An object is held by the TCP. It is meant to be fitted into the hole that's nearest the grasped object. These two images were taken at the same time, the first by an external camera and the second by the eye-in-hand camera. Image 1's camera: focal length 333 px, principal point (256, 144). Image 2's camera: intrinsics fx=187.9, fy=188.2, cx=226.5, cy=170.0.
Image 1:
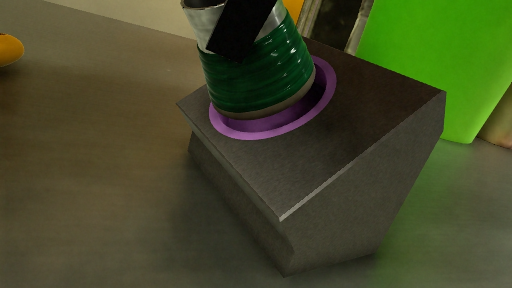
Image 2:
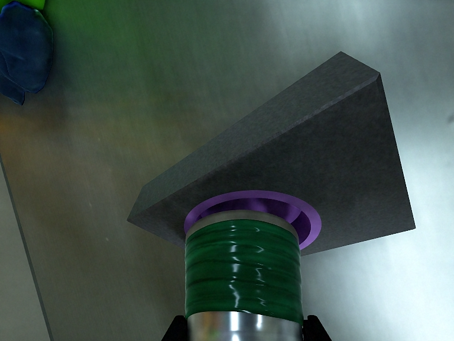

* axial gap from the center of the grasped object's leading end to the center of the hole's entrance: 2.7 mm
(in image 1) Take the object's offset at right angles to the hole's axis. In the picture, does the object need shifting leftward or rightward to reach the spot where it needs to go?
It needs shifting rightward.
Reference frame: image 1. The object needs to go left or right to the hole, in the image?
Right
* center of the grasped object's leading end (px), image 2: (241, 241)
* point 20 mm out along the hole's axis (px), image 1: (257, 59)
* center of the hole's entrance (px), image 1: (269, 91)
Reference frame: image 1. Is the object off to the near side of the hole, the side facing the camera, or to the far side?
far
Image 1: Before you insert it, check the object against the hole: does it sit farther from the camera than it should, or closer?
Farther
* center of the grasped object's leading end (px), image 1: (262, 83)
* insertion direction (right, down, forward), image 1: [0.32, 0.67, 0.67]
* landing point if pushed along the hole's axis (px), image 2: (241, 236)
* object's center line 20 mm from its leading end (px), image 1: (250, 51)
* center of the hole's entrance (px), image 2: (250, 233)
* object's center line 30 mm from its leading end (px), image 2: (242, 311)
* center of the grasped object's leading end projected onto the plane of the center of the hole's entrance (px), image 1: (263, 87)
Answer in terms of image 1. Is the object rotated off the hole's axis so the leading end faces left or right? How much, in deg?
left, 1°
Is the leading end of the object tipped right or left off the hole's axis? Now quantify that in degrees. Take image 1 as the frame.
left, 1°
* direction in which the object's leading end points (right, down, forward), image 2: [0.04, -0.67, 0.74]
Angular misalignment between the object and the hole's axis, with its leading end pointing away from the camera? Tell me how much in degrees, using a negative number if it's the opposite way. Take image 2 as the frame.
1
